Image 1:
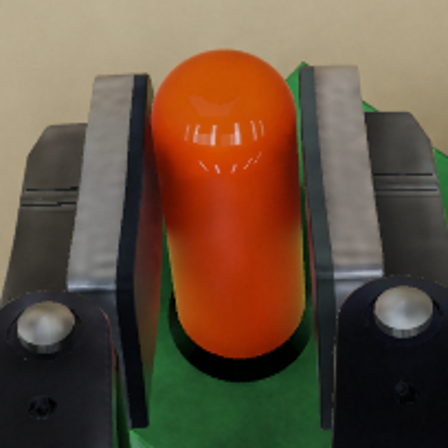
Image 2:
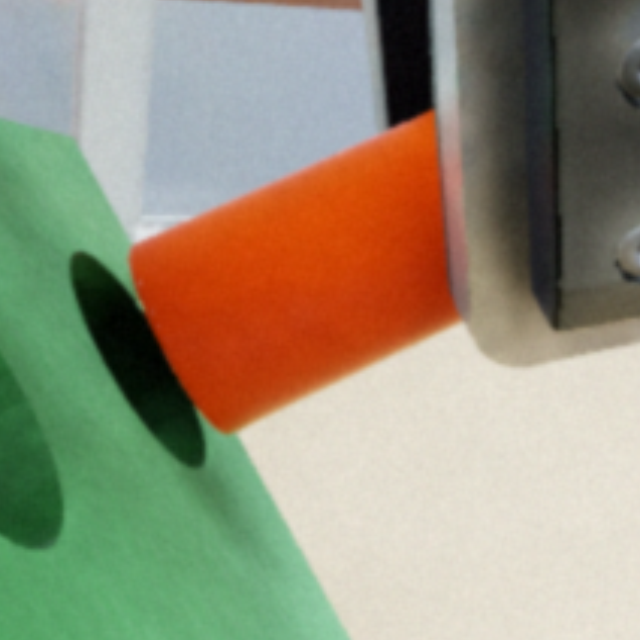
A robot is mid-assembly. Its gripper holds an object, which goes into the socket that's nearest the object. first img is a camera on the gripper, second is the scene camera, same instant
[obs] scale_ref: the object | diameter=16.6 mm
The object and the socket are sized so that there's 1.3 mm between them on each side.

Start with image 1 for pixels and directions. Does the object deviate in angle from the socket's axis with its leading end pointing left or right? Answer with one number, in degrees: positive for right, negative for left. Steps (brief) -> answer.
Leading end at (240, 301)
30 mm back along its center line: (229, 177)
If it were straight, that would be at (235, 193)
The difference has a component of 5.3 px left
At about 8.72 px/mm, that's 5.3 / 8.72 = 0.6 mm
Its rear end leans asin(0.6 / 30) = 1° that way, so its leading end points right
So: 1

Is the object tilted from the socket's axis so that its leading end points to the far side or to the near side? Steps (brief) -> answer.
If it were straight, the object would be seen about 24° from end-on
It's seen about 28° from end-on
Its rear end leans 28 - 24 = 4° to the far side, so its leading end points to the near side
So: Near side
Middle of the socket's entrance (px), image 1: (241, 312)
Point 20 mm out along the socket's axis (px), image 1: (237, 244)
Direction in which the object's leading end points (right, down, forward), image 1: [0.05, 0.59, 0.81]
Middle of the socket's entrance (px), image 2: (140, 360)
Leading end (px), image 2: (177, 342)
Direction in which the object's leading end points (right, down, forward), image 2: [-0.90, 0.43, -0.10]
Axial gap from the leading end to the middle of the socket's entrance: 3.2 mm
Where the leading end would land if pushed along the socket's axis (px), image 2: (141, 361)
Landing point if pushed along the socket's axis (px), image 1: (241, 312)
